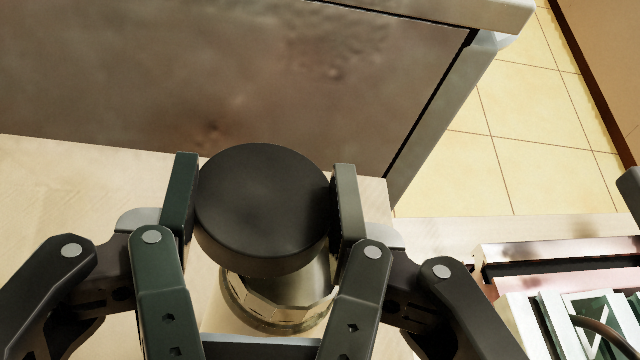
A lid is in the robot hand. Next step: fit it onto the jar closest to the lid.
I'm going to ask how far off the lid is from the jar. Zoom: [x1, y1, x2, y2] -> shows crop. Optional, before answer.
[80, 60, 380, 360]
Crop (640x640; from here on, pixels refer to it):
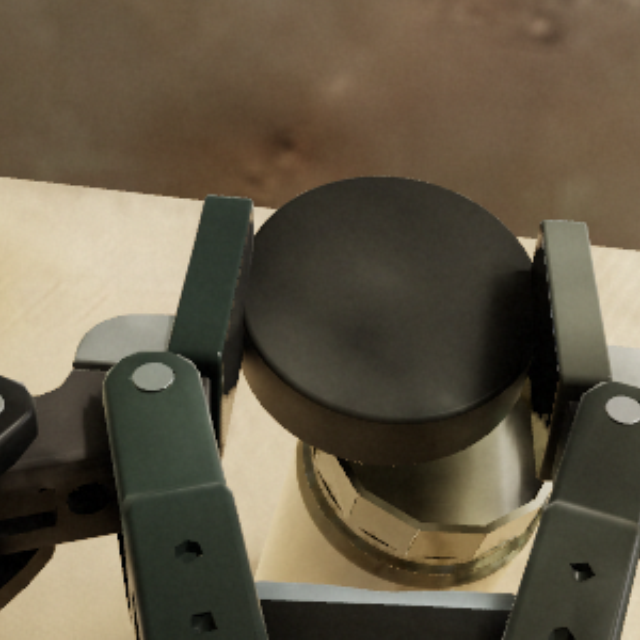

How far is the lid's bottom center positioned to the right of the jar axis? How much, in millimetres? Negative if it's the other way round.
-14.4

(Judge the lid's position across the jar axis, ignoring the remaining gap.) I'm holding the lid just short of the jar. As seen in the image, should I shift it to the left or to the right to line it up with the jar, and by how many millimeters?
To the right, 14.4 mm

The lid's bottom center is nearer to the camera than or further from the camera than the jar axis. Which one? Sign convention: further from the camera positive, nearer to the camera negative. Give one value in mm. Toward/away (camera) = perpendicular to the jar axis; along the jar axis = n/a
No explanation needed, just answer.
+6.2

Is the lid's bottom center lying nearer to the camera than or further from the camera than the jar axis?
further

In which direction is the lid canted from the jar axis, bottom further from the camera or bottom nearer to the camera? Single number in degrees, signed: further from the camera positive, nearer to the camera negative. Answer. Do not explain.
0

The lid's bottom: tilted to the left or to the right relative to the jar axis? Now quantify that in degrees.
right, 5°

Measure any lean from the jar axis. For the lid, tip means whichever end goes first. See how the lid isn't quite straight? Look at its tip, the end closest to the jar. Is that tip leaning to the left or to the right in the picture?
Right

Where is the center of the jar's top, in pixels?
(448, 416)

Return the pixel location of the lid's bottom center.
(385, 337)

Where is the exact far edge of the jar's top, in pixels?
(485, 320)

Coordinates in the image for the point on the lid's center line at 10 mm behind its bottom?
(392, 301)

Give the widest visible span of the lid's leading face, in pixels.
294 px

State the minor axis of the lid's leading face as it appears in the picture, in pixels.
239 px

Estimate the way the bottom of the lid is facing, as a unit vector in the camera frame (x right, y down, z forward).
[-0.18, 0.61, 0.77]

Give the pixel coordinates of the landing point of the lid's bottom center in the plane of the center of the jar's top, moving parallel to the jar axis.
(379, 353)
